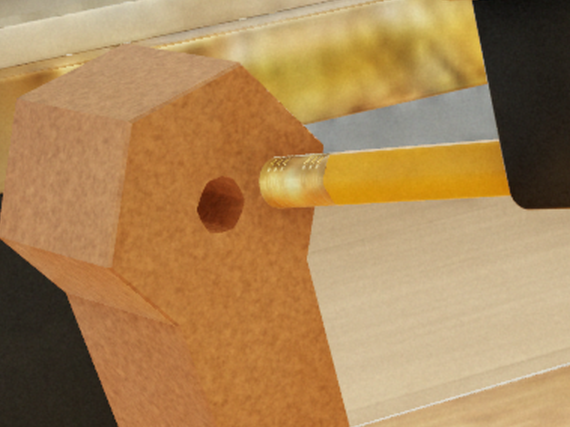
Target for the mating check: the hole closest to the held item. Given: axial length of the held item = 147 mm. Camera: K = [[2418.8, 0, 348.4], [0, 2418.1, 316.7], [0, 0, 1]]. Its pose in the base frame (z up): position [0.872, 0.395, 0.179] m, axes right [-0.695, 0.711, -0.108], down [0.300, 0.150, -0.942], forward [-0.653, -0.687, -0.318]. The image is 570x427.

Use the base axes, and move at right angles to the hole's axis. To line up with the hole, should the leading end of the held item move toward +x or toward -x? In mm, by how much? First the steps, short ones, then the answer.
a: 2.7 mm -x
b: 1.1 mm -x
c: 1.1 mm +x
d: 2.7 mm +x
Move toward the bottom of the picture ≈ 5.1 mm, along [0.42, -0.04, -0.91]
Move away from the viewer ≈ 1.2 mm, along [-0.90, 0.09, -0.42]
x: 5.1 × 0.42 + 1.2 × -0.9 = 1.1 mm
So: c

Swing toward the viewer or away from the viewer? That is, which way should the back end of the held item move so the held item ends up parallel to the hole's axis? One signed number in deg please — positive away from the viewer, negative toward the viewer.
-1

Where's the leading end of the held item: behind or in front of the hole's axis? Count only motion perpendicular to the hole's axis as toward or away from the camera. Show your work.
Leading end at (278, 181), hole at (220, 205)
Gap along the axis ≈ 13.1 mm
Pushed straight in, it lands at (222, 169)
Its miss has a component of 6.7 px toward the viewer
Scale that way ≈ 5.42 px/mm
Offset = 6.7 / 5.42 = 1.2 mm
So: In front

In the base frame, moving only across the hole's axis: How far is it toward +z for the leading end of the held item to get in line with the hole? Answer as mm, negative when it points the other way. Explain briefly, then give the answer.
Move toward the bottom of the picture ≈ 5.1 mm, along [0.42, -0.04, -0.91]
Move away from the viewer ≈ 1.2 mm, along [-0.90, 0.09, -0.42]
z: 5.1 × -0.91 + 1.2 × -0.42 = -5.1 mm
So: -5.1

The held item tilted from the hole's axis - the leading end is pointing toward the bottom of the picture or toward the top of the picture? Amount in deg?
Down, 11°

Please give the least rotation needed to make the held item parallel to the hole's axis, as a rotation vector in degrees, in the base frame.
[-9, 1, -6]

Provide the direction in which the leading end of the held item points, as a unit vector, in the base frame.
[0.00, -0.99, -0.16]

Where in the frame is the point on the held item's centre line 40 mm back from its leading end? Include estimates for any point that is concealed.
(484, 167)

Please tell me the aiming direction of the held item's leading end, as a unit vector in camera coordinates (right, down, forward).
[-0.69, 0.00, 0.73]

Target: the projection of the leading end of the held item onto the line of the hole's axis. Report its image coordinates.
(276, 218)
